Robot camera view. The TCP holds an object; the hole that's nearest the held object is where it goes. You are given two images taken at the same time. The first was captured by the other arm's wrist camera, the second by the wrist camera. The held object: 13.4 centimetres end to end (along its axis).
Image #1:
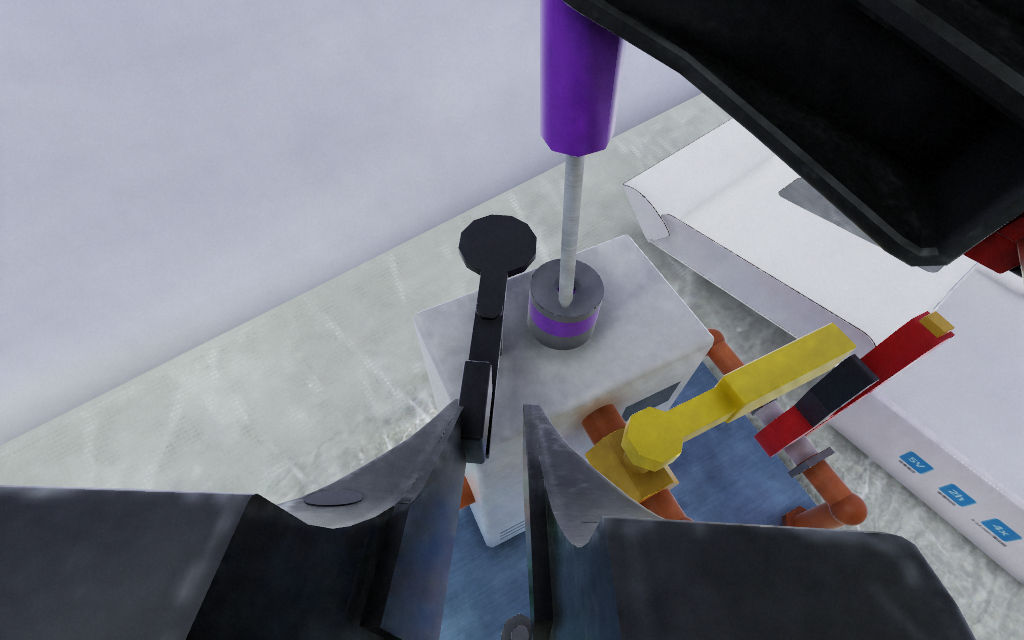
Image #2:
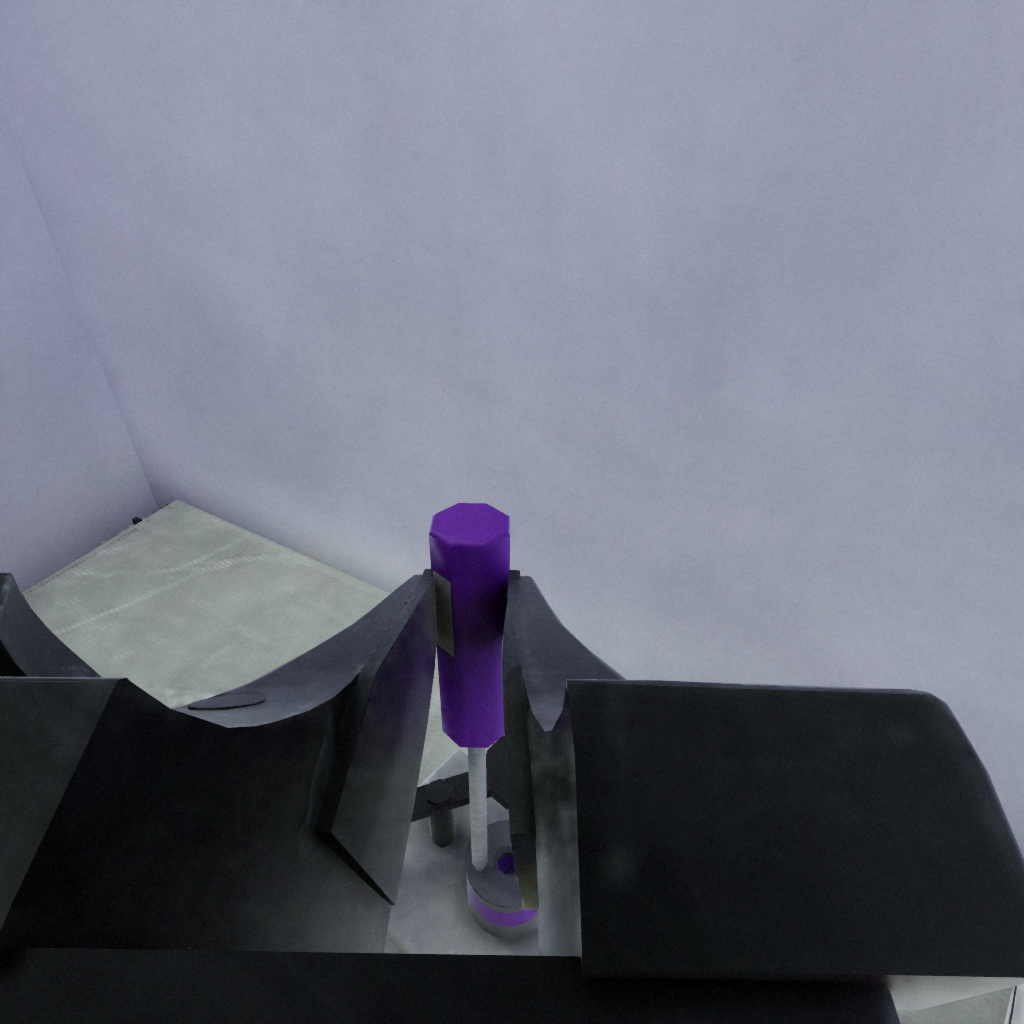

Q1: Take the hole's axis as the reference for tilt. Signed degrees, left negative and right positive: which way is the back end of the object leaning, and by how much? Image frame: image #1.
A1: -3.7°

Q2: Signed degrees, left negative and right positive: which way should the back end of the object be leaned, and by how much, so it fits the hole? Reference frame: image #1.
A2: +3.7°

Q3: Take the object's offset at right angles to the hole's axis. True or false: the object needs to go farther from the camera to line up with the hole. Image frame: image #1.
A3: True

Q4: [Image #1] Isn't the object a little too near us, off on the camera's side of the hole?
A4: Yes

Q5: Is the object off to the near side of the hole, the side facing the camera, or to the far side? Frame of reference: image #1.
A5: near
